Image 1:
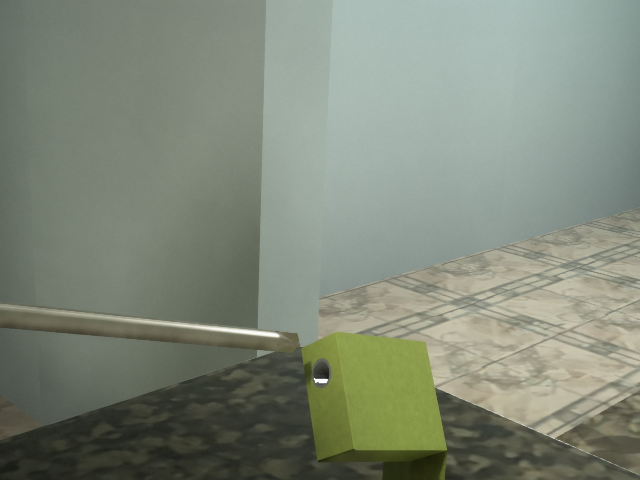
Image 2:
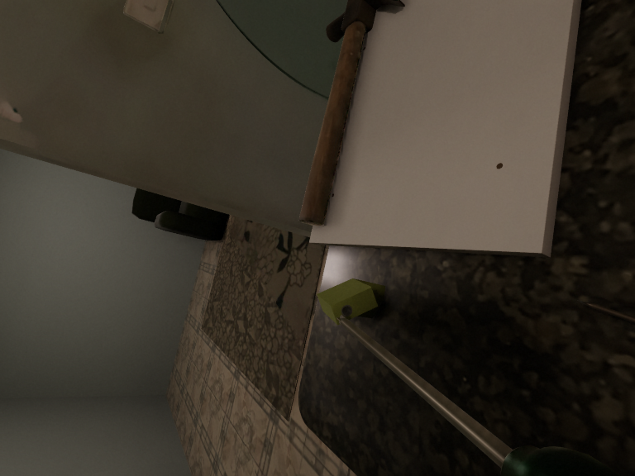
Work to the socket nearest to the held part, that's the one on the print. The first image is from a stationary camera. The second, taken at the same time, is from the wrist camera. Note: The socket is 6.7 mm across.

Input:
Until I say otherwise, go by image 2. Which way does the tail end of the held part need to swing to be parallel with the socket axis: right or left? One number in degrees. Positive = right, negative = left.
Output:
0
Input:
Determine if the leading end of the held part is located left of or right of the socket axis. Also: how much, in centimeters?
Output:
0.78 cm left
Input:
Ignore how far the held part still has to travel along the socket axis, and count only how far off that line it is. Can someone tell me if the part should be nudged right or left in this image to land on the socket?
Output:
It should be nudged right.
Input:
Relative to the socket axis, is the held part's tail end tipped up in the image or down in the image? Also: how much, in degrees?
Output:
1° up
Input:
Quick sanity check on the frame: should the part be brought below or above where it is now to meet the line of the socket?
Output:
Above
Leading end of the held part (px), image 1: [297, 343]
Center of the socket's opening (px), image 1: [321, 373]
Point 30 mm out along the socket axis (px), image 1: [235, 367]
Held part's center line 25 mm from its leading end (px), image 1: [225, 336]
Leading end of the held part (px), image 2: [339, 318]
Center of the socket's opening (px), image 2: [346, 310]
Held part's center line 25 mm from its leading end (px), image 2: [353, 329]
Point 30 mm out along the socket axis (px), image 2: [364, 323]
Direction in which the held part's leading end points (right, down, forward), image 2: [-0.26, -0.03, 0.96]
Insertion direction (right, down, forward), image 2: [-0.26, -0.04, 0.96]
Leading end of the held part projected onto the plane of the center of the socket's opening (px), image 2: [336, 315]
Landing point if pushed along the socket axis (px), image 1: [317, 345]
